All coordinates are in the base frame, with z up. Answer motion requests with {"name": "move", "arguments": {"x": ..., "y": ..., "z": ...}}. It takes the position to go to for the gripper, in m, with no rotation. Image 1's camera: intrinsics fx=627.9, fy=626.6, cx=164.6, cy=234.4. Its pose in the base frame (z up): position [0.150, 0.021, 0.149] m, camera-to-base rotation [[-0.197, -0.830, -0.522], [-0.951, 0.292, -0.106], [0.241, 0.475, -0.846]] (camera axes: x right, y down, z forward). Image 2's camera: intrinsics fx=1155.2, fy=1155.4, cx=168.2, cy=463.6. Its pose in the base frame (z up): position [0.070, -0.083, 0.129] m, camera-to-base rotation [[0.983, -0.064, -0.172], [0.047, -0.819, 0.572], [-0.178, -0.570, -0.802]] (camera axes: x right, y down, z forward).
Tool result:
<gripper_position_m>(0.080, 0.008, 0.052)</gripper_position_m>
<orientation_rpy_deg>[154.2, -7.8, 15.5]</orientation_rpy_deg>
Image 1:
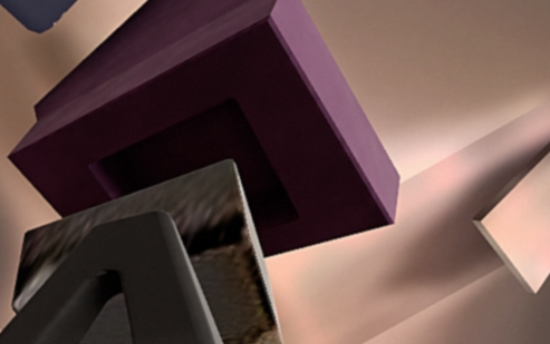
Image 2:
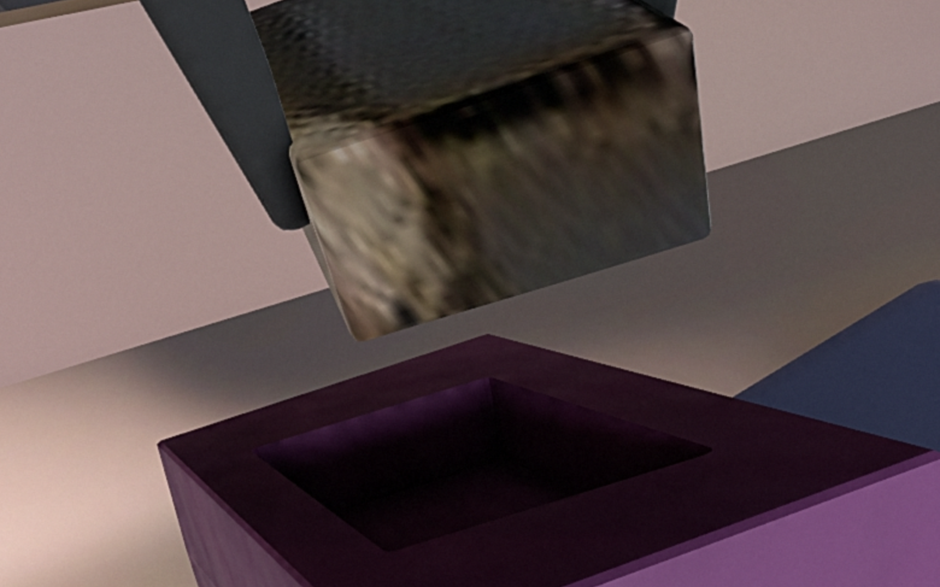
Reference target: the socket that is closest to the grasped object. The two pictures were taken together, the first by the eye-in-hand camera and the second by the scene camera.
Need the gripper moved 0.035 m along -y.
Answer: {"name": "move", "arguments": {"x": 0.080, "y": -0.027, "z": 0.052}}
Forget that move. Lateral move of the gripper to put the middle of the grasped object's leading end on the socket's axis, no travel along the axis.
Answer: {"name": "move", "arguments": {"x": 0.074, "y": 0.009, "z": 0.050}}
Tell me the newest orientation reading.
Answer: [154.2, -7.8, 15.5]
